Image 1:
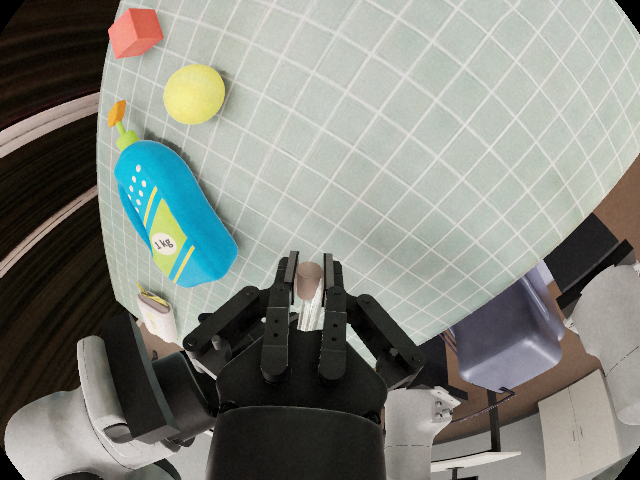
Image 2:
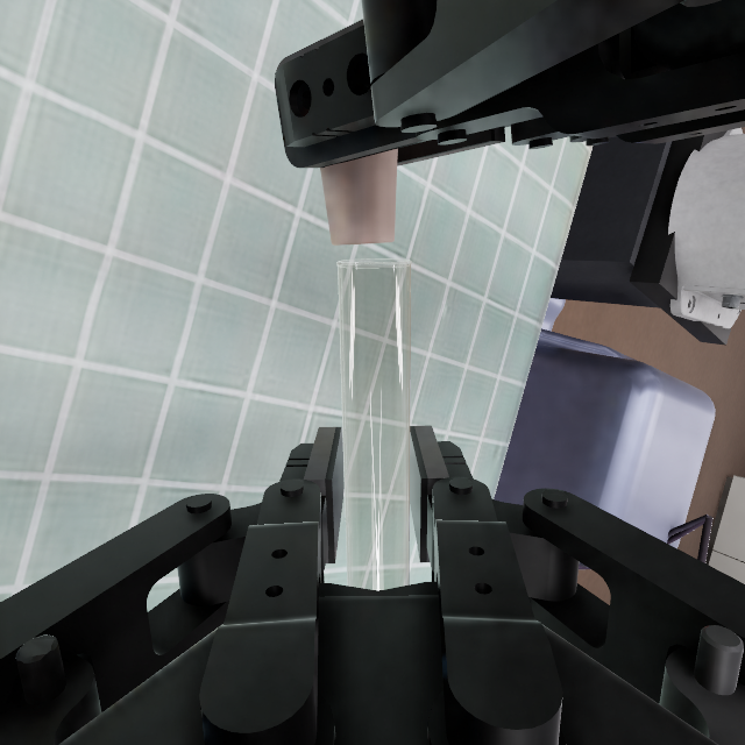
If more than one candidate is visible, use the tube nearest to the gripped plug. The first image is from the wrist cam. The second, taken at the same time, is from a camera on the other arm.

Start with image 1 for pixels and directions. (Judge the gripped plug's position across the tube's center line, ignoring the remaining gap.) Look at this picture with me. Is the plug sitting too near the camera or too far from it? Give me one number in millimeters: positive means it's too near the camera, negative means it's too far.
+3.2 mm
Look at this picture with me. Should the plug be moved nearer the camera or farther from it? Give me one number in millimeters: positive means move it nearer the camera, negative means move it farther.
-3.2 mm
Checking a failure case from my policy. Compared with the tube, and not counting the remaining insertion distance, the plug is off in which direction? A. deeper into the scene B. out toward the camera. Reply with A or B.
B
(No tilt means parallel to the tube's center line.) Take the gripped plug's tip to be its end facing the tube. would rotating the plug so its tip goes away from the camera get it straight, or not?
yes
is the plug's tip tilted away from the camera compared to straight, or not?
no
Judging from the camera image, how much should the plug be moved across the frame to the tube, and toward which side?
6.8 mm toward the right
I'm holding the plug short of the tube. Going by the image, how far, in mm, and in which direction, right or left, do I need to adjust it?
6.8 mm, right
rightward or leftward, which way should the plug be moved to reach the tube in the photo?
rightward
